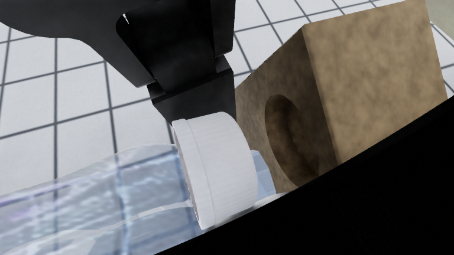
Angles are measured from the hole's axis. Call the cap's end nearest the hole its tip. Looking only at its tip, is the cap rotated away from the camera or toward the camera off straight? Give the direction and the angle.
Away from the camera, 8°
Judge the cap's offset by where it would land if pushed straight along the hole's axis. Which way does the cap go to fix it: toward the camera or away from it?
Toward the camera, 2 mm.
